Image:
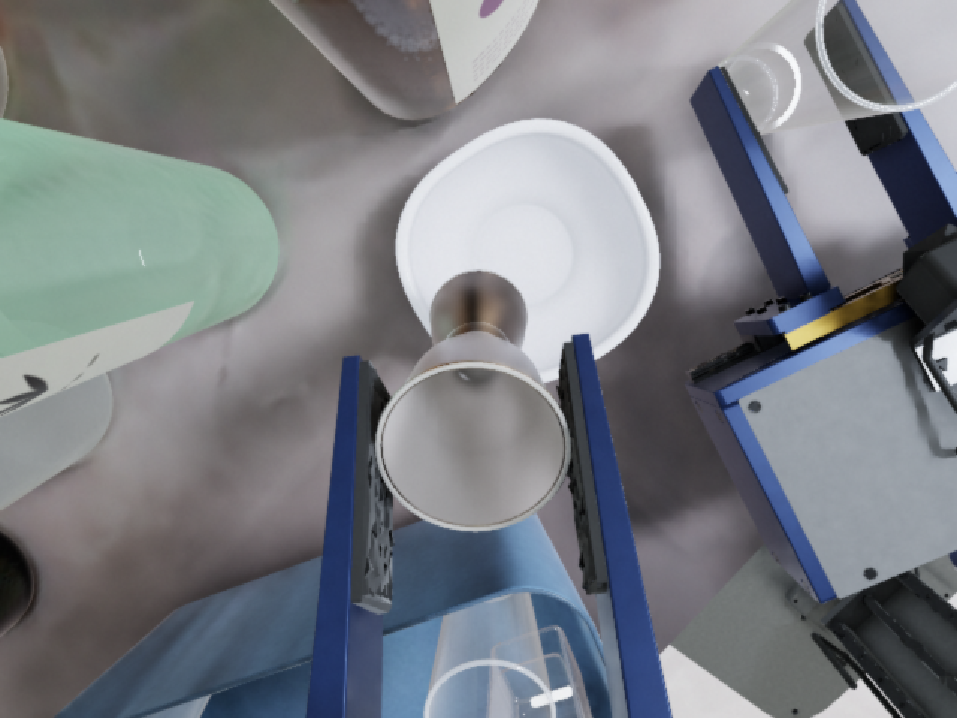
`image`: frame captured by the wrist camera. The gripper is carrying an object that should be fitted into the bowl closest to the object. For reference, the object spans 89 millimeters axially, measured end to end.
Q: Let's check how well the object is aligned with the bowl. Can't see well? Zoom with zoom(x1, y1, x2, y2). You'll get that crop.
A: zoom(120, 0, 710, 590)
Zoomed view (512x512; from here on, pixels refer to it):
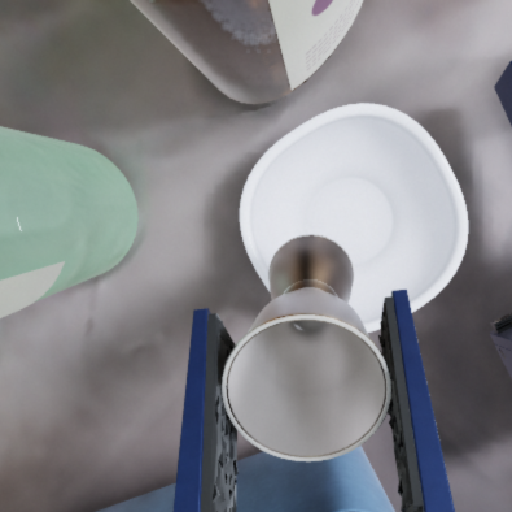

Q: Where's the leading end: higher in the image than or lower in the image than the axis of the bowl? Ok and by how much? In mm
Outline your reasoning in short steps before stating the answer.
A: Leading end at x=311, y=276, bowl at x=353, y=226
Gap along the axis ≈ 32.7 mm
Pushed straight in, it lands at x=311, y=264
Its miss has a component of 38.7 px toward the bottom of the picture
Scale that way ≈ 2.14 px/mm
Offset = 38.7 / 2.14 = 18.1 mm
Answer: 18.1 mm lower

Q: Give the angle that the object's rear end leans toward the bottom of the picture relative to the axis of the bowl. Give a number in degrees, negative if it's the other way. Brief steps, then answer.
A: Leading end at x=311, y=276
50 mm back along its center line: x=311, y=328
If it were straight, that would be at x=309, y=302
The difference has a component of 26.6 px toward the bottom of the picture
At about 3.07 px/mm, that's 26.6 / 3.07 = 8.7 mm
Its rear end leans asin(8.7 / 50) = 10° that way, so its leading end points toward the top of the picture
Answer: 10
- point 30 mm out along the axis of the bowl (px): x=359, y=231
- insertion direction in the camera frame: [0.01, -0.23, 0.97]
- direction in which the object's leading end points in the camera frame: [0.00, -0.40, 0.92]
